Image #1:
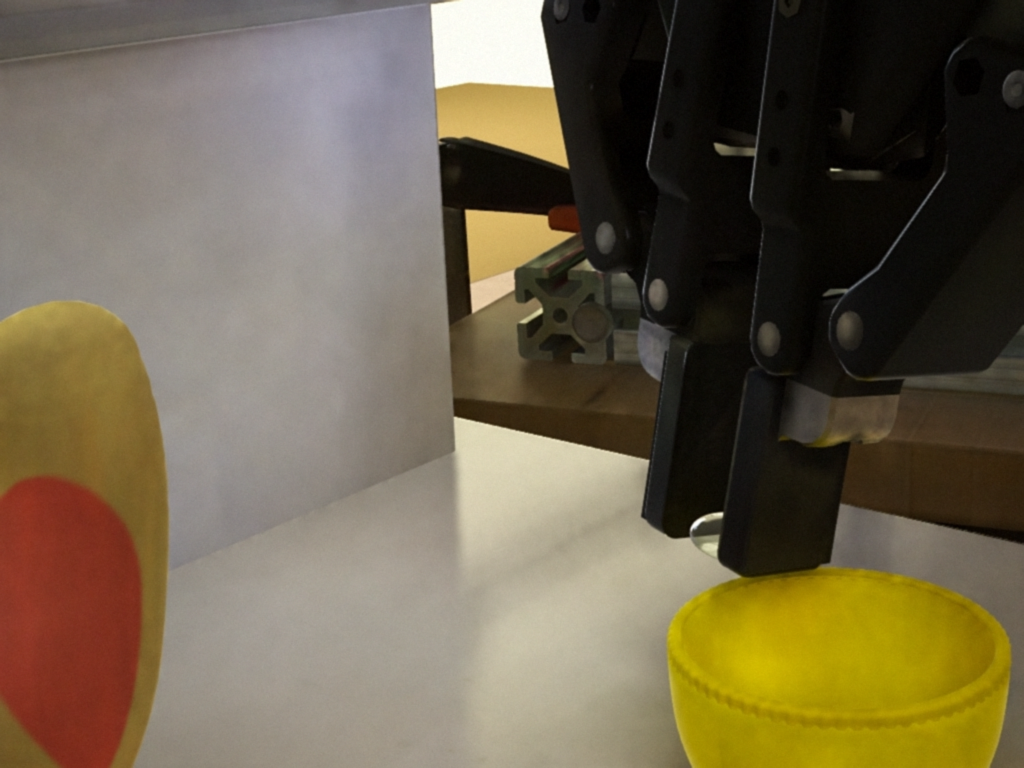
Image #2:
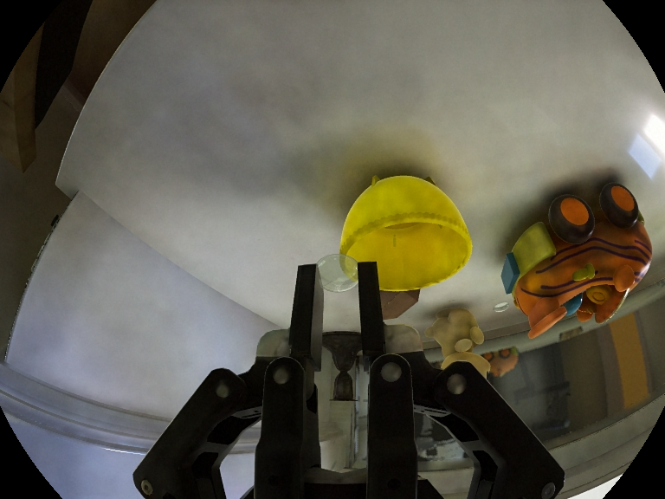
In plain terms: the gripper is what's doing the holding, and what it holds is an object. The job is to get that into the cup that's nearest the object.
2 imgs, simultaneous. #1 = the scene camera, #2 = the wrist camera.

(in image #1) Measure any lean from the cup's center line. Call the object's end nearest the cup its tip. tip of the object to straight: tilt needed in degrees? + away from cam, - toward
+8°

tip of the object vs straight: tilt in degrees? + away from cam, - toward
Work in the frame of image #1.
-8°

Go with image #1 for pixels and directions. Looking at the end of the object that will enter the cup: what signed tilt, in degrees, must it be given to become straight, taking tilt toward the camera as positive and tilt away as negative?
-8°

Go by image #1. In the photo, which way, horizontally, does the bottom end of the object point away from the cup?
Left

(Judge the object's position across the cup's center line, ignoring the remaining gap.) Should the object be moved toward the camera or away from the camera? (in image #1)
toward the camera

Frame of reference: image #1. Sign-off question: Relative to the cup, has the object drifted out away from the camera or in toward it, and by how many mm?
Out away from the camera, 23.9 mm

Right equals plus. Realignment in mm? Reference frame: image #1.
17.2 mm

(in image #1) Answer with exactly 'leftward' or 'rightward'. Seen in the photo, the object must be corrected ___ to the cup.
rightward

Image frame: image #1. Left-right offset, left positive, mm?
17.2 mm
